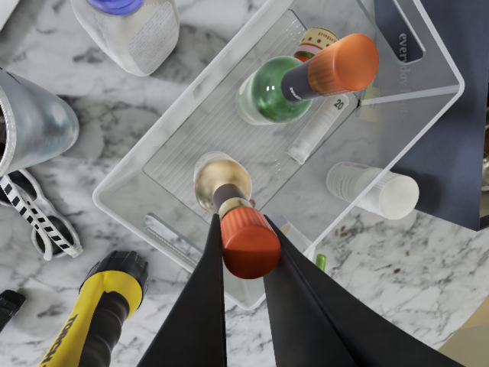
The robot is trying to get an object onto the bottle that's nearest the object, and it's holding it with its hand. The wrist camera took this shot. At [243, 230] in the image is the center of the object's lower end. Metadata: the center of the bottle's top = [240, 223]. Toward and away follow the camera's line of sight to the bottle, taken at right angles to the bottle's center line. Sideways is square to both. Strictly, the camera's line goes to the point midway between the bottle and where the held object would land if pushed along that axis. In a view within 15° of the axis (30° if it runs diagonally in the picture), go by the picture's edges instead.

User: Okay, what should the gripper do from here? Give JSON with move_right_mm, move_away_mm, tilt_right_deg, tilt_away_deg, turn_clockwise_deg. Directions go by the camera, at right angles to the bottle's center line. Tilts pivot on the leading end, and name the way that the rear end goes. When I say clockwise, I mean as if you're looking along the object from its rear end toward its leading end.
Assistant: {"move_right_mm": 0.0, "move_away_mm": 2.2, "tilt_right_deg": 1, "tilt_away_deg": 0, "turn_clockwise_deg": 0}

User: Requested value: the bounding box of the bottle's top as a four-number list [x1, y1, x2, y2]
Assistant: [221, 205, 258, 241]

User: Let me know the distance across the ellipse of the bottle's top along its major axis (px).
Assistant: 38 px

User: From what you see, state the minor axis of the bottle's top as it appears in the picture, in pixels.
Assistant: 35 px

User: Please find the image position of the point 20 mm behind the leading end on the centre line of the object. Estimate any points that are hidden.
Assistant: [252, 251]

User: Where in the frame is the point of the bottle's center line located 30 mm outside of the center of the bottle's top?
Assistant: [253, 252]

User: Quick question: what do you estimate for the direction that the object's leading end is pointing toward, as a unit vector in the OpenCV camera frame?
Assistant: [-0.18, -0.22, 0.96]

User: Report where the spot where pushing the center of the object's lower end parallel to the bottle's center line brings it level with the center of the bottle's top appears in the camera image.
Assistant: [238, 220]

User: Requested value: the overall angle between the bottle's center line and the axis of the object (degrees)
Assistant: 0.8°
